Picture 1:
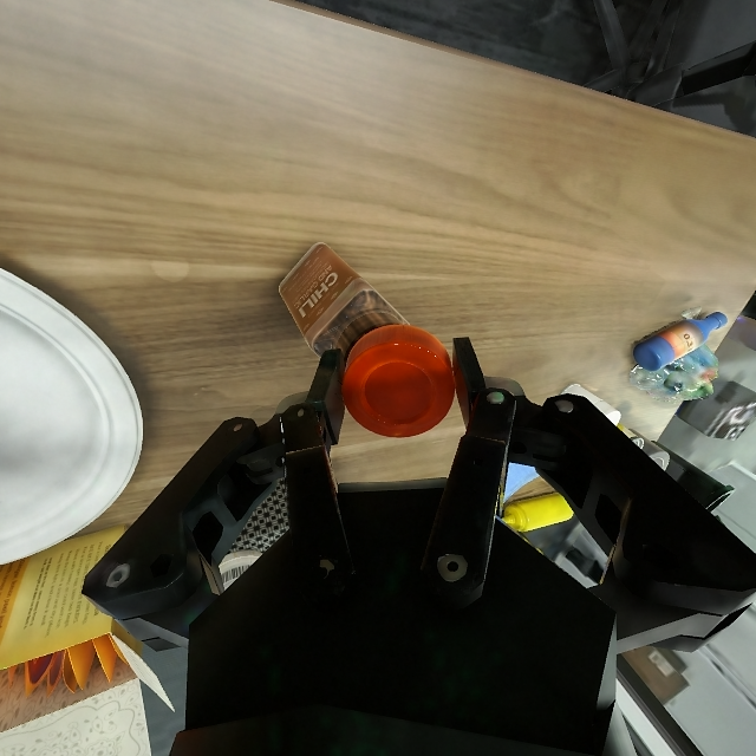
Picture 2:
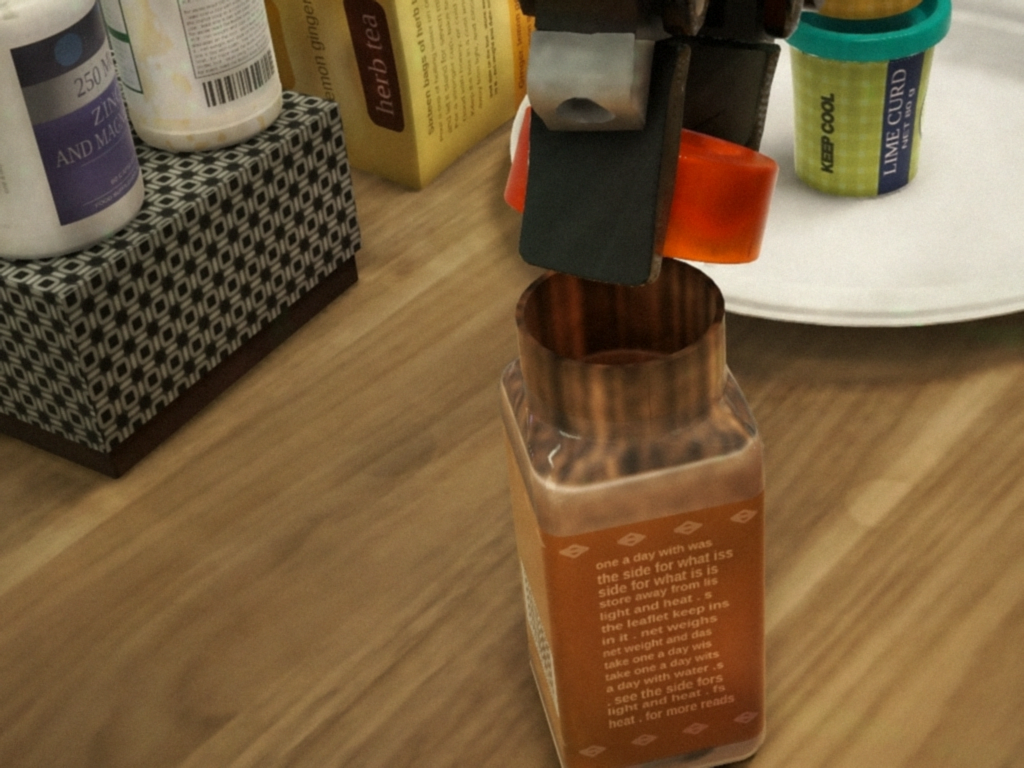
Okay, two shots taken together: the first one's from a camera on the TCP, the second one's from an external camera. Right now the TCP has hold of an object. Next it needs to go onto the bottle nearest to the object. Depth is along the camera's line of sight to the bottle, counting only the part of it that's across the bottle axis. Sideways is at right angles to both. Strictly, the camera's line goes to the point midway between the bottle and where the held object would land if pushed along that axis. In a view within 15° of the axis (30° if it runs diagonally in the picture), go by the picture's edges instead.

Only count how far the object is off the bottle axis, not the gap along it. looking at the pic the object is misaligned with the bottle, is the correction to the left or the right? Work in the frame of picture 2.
to the left
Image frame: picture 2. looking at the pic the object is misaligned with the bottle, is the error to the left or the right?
to the right
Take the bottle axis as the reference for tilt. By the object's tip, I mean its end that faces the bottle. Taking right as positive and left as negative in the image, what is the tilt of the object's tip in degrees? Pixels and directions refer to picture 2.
-17°
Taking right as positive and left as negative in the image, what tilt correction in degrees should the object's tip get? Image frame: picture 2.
17°
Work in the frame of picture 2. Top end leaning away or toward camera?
away
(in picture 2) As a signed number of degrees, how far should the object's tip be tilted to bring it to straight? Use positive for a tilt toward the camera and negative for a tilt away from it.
-22°
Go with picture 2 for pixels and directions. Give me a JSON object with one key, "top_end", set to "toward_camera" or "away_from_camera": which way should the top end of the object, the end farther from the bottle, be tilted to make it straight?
{"top_end": "toward_camera"}
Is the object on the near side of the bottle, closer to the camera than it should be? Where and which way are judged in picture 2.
Yes
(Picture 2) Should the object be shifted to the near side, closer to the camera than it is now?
No
